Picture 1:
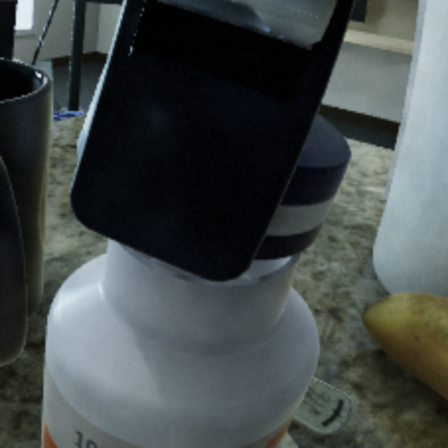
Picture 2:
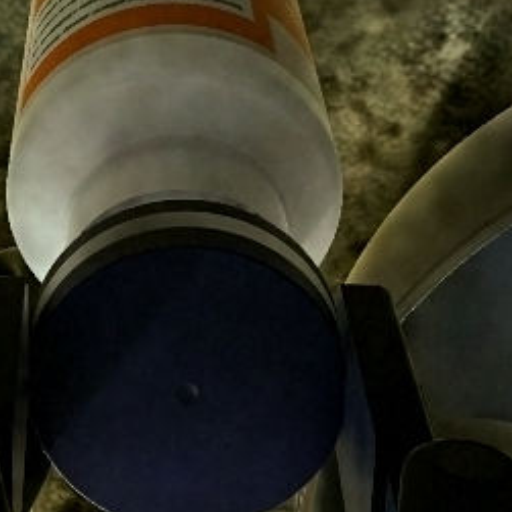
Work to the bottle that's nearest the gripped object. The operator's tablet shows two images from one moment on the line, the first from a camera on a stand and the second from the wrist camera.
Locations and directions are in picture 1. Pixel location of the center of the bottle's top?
(207, 227)
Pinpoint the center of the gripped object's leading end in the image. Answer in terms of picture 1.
(201, 179)
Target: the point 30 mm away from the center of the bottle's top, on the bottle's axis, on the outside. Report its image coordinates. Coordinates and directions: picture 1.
(237, 41)
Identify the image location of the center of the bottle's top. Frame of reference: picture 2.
(178, 287)
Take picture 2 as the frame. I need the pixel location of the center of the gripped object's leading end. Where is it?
(183, 340)
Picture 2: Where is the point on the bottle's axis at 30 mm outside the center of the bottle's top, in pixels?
(187, 448)
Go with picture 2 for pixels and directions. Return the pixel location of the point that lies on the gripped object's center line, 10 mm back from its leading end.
(186, 379)
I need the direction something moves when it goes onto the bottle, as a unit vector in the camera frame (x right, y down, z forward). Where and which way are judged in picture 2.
[0.03, -0.47, 0.88]
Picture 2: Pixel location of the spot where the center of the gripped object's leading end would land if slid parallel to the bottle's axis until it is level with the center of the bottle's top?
(180, 301)
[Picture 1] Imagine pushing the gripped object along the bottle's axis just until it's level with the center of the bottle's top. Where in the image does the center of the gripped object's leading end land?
(193, 225)
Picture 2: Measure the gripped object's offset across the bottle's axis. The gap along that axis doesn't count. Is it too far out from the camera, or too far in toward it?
Too far out from the camera, 2.4 mm.
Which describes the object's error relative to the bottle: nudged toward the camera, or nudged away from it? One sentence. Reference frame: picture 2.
It's nudged away from the camera.
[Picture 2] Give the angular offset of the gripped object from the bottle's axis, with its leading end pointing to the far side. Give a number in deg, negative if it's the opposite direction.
+12
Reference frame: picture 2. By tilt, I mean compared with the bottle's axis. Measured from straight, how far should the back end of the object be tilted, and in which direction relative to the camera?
12°, away from the camera
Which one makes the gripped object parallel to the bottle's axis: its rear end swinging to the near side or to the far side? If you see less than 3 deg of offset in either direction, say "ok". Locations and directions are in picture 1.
ok
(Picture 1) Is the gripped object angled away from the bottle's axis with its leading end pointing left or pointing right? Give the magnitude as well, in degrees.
left, 12 deg
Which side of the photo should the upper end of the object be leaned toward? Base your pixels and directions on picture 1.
The left.
